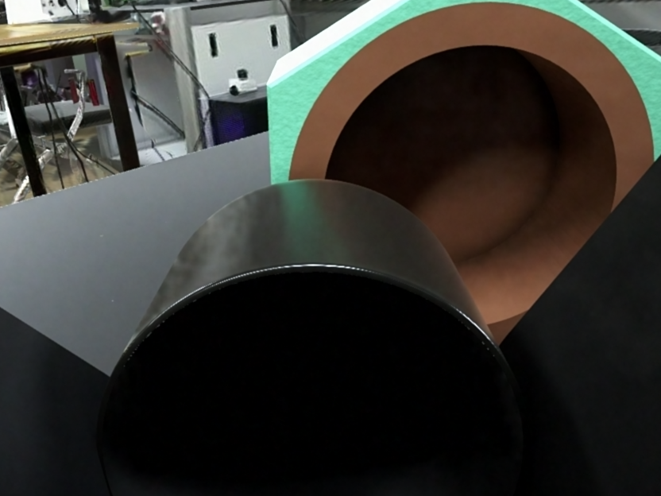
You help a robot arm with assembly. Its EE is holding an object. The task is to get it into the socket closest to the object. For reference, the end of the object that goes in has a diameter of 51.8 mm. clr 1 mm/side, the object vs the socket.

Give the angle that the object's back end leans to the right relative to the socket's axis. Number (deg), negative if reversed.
1
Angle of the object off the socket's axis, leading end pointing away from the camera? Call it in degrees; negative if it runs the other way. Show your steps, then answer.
Leading end at [313, 289]
50 mm back along its center line: [312, 447]
If it were straight, that would be at [310, 457]
The difference has a component of 8.9 px nearer to the camera
At about 6.44 px/mm, that's 8.9 / 6.44 = 1.4 mm
Its back end leans asin(1.4 / 50) = 2° that way, so its leading end points further from the camera
Answer: 2
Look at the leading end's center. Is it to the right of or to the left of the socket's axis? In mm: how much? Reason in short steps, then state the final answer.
Leading end at [313, 289], socket at [467, 200]
Gap along the axis ≈ 2.6 mm
Pushed straight in, it lands at [313, 283]
Its miss has a component of 169.6 px to the left
Scale that way ≈ 5.28 px/mm
Offset = 169.6 / 5.28 = 32.1 mm
Answer: Left, 32.1 mm
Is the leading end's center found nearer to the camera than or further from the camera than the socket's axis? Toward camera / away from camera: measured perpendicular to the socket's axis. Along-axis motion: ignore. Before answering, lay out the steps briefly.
Leading end at [313, 289], socket at [467, 200]
Gap along the axis ≈ 2.6 mm
Pushed straight in, it lands at [313, 283]
Its miss has a component of 41.1 px further from the camera
Scale that way ≈ 4.85 px/mm
Offset = 41.1 / 4.85 = 8.5 mm
Answer: Further
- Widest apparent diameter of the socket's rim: 303 px
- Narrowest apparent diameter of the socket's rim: 271 px
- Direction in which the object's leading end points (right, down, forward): [0.01, -0.43, 0.90]
